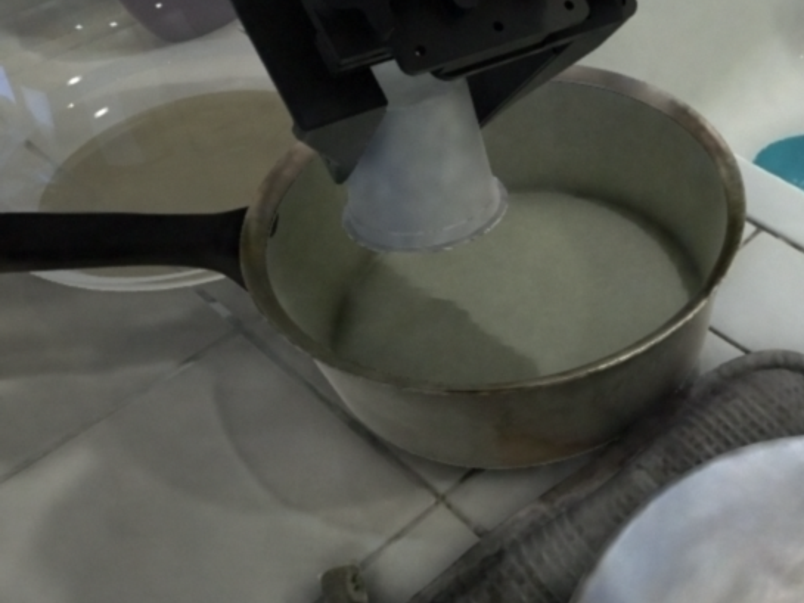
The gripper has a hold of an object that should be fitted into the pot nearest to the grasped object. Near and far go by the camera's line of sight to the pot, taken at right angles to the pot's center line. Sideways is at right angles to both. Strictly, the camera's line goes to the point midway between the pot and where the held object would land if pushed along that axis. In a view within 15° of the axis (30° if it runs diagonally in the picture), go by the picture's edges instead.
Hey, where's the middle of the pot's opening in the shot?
(502, 200)
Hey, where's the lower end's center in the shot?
(426, 207)
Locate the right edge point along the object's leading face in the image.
(507, 194)
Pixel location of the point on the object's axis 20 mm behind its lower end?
(414, 154)
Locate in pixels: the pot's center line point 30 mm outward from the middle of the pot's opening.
(488, 128)
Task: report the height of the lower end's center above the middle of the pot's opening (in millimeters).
5
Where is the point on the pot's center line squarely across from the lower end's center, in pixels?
(500, 189)
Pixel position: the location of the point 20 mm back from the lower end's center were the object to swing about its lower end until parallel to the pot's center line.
(413, 159)
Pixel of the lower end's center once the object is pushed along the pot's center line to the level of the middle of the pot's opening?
(430, 219)
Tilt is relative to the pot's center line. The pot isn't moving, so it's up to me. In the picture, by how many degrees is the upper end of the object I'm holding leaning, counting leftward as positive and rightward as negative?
-2°
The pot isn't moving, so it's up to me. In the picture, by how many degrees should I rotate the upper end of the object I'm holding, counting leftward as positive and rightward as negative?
2°
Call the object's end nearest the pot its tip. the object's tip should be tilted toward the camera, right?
no
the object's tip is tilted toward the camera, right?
yes
